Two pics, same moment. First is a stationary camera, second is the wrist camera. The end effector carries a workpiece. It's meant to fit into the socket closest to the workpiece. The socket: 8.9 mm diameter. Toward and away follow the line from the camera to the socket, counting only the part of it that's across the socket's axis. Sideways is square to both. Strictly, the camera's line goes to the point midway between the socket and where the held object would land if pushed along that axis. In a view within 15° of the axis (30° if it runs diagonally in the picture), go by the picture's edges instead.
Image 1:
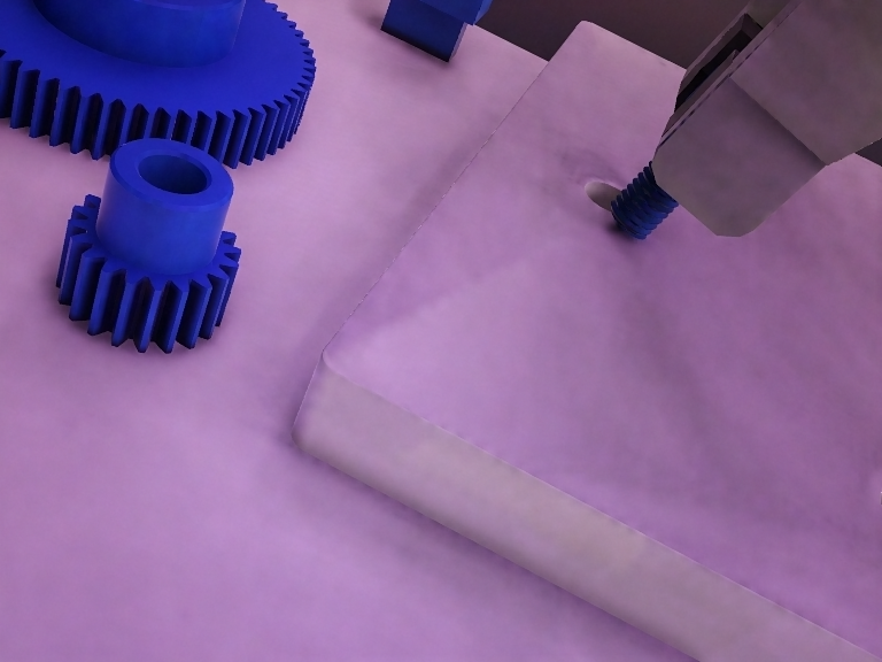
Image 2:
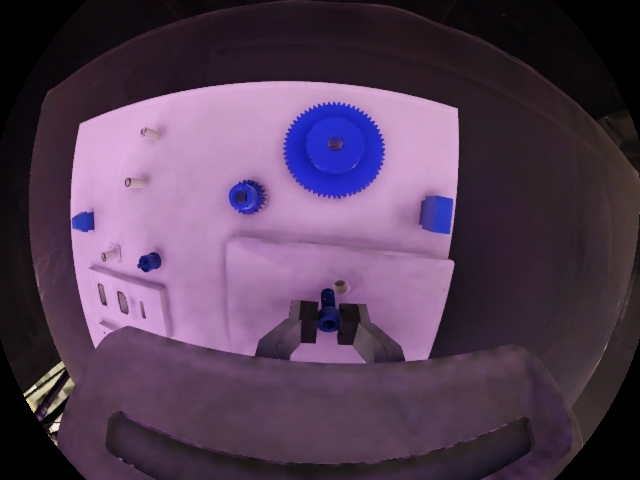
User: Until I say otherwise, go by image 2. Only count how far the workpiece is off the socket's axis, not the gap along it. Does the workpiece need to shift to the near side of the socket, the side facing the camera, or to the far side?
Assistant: near
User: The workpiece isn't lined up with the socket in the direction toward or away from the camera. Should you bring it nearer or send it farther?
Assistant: Nearer
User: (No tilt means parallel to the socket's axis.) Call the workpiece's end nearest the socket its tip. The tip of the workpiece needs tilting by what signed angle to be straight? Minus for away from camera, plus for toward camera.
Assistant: -16°
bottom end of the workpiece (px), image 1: [627, 220]
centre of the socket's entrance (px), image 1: [610, 197]
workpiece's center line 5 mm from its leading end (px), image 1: [648, 200]
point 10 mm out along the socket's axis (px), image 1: [636, 148]
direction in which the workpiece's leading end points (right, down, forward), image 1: [-0.58, 0.61, 0.54]
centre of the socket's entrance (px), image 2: [340, 287]
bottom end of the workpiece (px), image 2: [327, 292]
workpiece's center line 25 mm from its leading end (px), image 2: [328, 321]
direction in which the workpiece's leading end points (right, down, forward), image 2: [0.01, -0.41, 0.91]
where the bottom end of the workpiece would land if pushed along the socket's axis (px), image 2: [327, 292]
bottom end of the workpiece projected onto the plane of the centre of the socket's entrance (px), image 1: [623, 227]
